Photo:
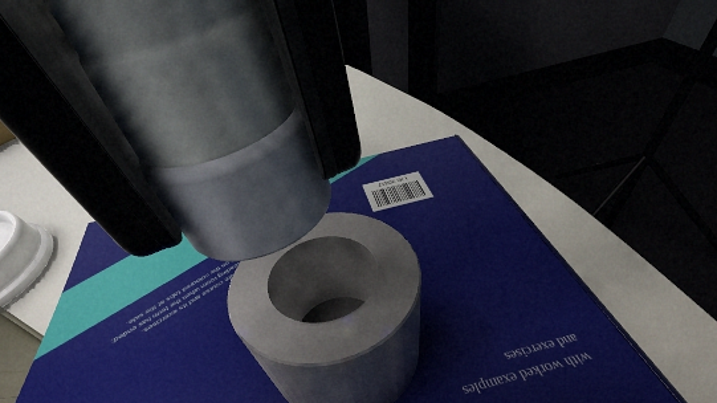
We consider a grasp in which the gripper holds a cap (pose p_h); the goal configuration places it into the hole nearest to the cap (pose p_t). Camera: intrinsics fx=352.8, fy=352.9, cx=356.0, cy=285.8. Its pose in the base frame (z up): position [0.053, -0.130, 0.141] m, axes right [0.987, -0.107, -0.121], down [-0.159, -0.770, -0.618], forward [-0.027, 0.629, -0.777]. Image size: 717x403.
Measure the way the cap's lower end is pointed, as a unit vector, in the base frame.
[0.07, -0.05, -1.00]

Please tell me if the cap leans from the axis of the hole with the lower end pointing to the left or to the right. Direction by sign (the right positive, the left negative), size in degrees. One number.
3

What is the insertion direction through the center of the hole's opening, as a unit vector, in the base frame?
[0.00, 0.00, -1.00]

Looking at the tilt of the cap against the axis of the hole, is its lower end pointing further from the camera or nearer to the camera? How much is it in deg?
Nearer, 4°

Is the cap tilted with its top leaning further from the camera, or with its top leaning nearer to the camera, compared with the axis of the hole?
Further

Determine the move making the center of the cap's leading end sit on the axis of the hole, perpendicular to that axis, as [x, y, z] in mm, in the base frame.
[5.9, 4.8, 0.0]

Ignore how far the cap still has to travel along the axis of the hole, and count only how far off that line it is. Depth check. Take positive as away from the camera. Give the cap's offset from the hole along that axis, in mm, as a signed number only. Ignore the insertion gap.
-3.3

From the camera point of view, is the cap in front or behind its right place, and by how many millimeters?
In front, 3.3 mm
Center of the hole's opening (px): (322, 275)
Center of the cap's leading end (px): (261, 209)
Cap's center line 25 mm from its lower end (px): (177, 39)
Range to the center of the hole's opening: 8.2 cm
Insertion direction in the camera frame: [0.12, 0.62, 0.78]
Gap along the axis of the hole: 24.5 mm
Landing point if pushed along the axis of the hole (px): (297, 295)
